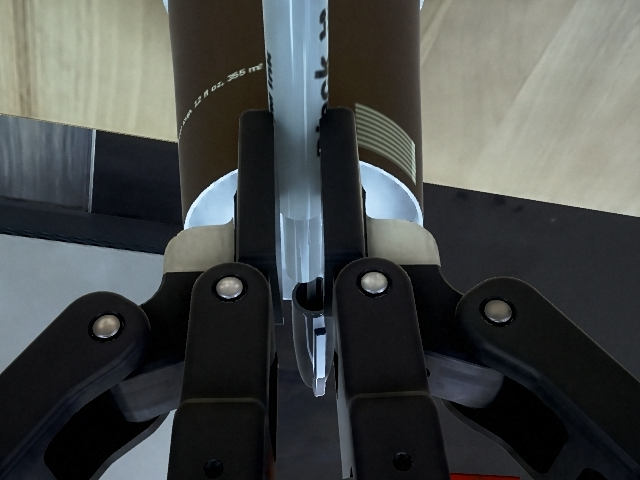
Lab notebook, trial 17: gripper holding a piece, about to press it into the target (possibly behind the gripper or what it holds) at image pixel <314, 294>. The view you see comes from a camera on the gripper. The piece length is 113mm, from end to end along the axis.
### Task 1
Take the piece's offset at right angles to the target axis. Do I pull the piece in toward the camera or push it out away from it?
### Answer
Push it out away from the camera, 1.6 mm.

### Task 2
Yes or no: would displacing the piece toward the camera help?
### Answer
No

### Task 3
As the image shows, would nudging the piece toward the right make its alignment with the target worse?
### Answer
No
